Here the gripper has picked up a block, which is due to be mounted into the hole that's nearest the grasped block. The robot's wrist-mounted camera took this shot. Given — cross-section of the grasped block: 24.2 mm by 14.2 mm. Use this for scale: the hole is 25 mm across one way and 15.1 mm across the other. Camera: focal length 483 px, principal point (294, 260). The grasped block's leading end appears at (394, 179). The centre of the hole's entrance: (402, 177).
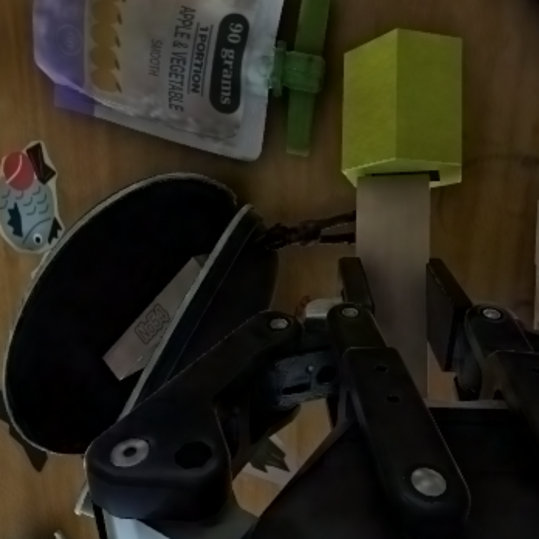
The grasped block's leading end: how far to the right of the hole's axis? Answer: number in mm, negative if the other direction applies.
-3.0

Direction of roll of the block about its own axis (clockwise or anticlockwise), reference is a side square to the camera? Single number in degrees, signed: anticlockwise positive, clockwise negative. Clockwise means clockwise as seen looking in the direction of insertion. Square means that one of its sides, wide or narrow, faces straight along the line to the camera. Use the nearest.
4.6

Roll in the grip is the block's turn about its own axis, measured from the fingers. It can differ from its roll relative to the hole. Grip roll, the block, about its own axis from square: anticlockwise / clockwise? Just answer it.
anticlockwise

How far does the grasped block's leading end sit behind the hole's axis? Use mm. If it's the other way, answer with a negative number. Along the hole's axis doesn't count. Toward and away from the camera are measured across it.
-2.5
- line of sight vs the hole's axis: 75.4°
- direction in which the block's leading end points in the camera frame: [0.02, -1.00, 0.06]
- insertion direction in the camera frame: [0.03, -1.00, 0.08]
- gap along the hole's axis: 1.4 mm
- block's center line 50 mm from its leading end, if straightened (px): (392, 322)
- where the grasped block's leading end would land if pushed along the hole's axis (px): (394, 175)
